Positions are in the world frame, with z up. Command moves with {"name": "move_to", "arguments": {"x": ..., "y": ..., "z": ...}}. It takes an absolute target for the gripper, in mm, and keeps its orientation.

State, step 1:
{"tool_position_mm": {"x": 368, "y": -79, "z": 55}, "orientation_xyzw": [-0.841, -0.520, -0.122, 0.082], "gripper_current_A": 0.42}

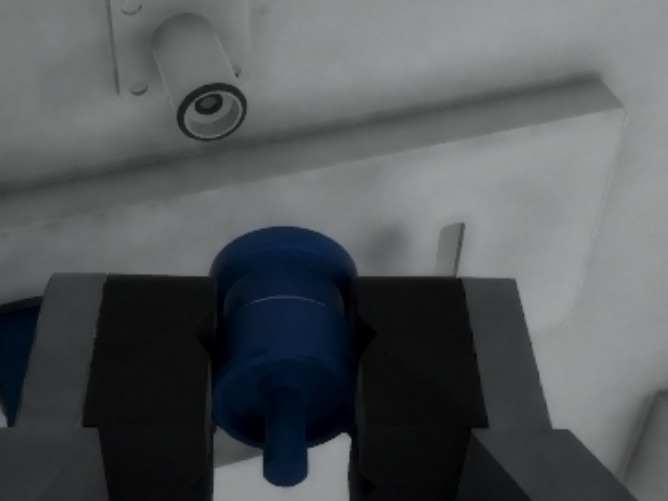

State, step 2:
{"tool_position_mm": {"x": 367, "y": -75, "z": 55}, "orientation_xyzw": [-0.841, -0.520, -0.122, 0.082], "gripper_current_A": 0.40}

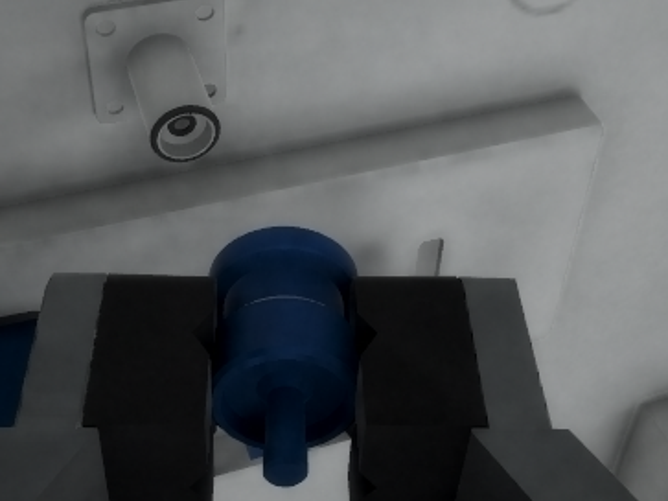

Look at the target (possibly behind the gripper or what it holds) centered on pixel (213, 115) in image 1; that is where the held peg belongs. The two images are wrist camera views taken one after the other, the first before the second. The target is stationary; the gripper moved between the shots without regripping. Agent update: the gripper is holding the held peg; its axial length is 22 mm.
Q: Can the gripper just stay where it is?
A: {"name": "move_to", "arguments": {"x": 367, "y": -75, "z": 55}}
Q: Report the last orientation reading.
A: [-0.841, -0.520, -0.122, 0.082]
